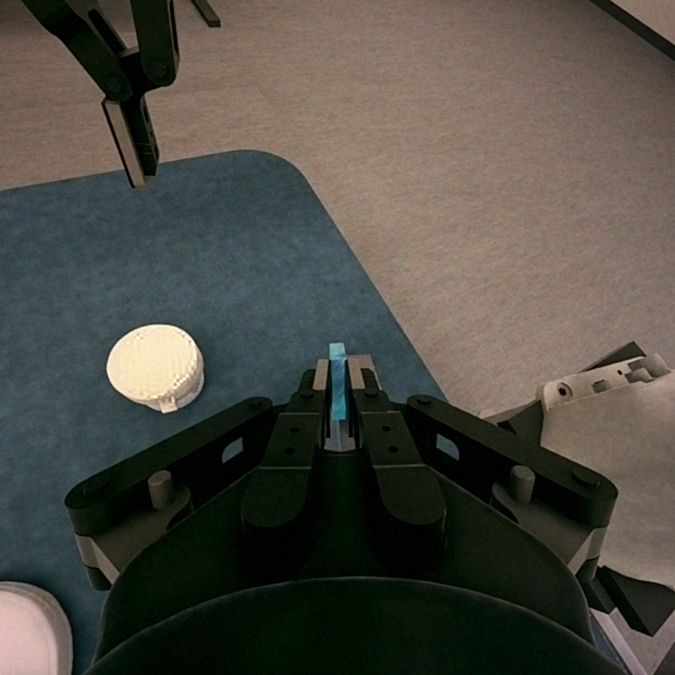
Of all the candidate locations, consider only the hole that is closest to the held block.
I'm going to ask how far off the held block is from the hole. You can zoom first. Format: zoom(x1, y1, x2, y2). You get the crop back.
zoom(260, 320, 400, 460)
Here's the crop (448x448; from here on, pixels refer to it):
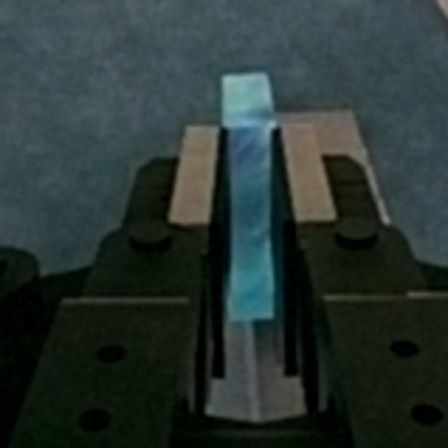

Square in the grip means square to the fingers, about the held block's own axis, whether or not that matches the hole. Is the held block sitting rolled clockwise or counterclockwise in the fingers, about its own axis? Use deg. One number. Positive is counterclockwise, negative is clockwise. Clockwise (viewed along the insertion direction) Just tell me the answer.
4

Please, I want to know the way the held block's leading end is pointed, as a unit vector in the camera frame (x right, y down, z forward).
[0.00, 0.85, 0.53]

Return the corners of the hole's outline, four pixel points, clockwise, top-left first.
(268, 304), (318, 302), (330, 363), (276, 366)

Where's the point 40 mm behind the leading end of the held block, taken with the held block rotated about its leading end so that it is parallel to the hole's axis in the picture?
(246, 92)

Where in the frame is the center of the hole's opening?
(298, 332)

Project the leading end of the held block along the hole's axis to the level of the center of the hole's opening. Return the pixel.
(248, 309)

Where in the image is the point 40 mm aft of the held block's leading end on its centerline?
(247, 108)

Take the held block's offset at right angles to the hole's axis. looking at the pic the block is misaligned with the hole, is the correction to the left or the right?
to the right

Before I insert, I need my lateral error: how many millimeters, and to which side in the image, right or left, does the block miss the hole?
9 mm, left

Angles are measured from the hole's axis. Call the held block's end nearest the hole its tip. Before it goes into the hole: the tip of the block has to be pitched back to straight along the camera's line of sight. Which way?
Toward the lens

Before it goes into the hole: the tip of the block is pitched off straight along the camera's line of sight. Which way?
Away from the lens

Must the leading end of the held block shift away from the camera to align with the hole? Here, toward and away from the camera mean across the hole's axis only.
No

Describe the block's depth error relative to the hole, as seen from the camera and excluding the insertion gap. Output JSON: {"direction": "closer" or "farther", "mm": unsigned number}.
{"direction": "farther", "mm": 6}

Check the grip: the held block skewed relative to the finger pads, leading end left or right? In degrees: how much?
0 deg

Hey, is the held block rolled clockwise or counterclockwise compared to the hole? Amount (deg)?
Counterclockwise, 1 deg

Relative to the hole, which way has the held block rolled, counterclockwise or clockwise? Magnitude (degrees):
Counterclockwise, 1 deg

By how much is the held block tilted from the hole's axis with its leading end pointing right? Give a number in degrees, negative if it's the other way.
-1

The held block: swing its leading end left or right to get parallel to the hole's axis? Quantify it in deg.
Right, 1 deg
